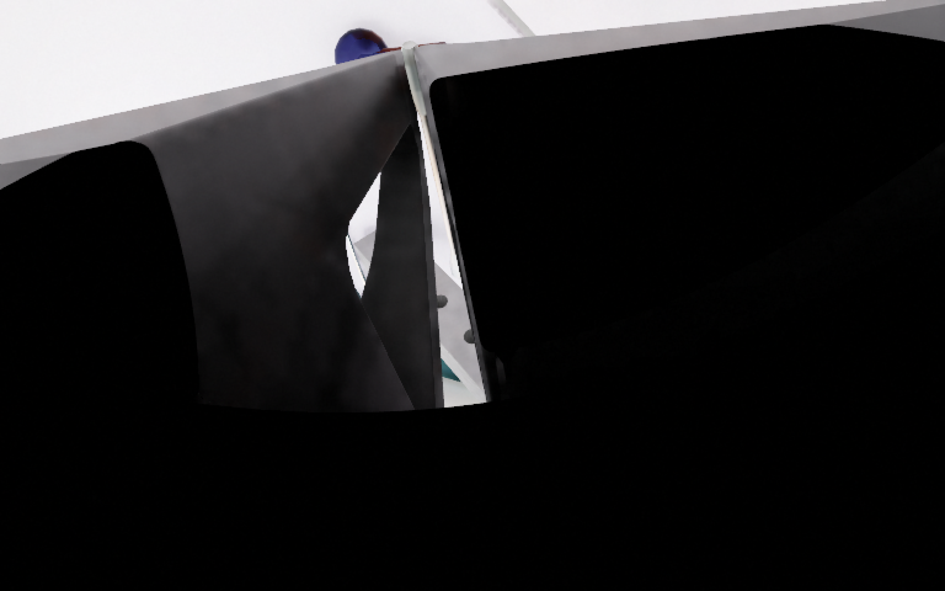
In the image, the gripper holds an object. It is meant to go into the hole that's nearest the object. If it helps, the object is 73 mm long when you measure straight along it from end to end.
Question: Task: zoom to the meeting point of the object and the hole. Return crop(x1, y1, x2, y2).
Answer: crop(350, 230, 540, 420)
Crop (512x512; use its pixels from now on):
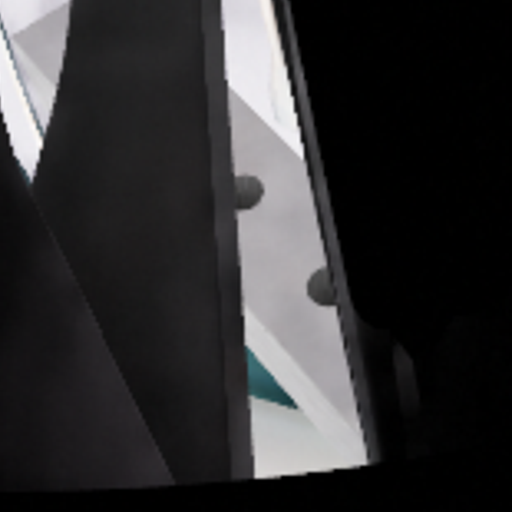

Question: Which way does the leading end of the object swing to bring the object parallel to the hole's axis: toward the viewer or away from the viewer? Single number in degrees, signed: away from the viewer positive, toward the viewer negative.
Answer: -7

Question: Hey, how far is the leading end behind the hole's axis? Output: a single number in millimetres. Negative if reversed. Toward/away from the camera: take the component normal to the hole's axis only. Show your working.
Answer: Leading end at (296, 123), hole at (329, 286)
Gap along the axis ≈ 31.3 mm
Pushed straight in, it lands at (326, 269)
Its miss has a component of 17.4 px away from the viewer
Scale that way ≈ 6.49 px/mm
Offset = 17.4 / 6.49 = 2.7 mm
Final answer: 2.7

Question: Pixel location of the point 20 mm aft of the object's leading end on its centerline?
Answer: (273, 17)

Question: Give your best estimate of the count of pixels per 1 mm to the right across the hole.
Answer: 7.6

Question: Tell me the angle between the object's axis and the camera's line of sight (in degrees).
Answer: 32°

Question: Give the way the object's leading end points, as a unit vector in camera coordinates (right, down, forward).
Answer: [0.09, 0.48, 0.87]
